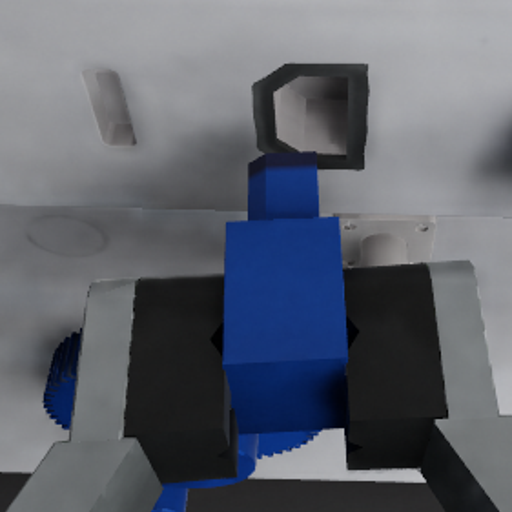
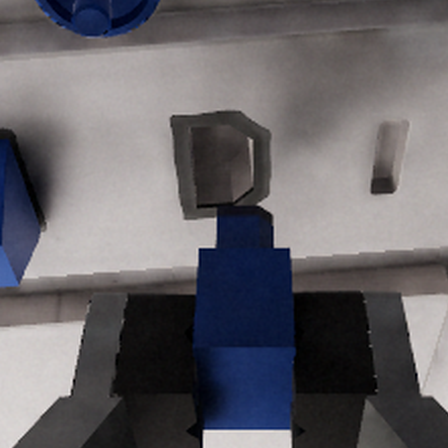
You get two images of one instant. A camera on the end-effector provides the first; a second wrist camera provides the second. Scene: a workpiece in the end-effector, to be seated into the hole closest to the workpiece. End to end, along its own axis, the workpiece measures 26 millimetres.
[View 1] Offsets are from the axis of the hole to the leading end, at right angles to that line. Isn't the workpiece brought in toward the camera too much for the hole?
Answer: Yes

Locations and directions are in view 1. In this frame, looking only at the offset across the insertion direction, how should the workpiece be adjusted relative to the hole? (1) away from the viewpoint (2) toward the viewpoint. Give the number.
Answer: 1

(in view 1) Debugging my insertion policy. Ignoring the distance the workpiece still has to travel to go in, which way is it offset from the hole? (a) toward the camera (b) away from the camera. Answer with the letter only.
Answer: a

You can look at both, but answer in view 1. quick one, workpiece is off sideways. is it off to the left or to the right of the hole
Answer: to the left

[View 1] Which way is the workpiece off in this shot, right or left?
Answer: It's off to the left.

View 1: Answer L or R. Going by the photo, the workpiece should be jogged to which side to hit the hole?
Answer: R

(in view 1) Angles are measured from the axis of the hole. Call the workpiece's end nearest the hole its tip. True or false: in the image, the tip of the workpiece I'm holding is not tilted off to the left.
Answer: False

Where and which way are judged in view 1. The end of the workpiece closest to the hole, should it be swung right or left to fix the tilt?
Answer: It should be swung right.

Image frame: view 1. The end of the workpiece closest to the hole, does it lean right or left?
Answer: It leans left.
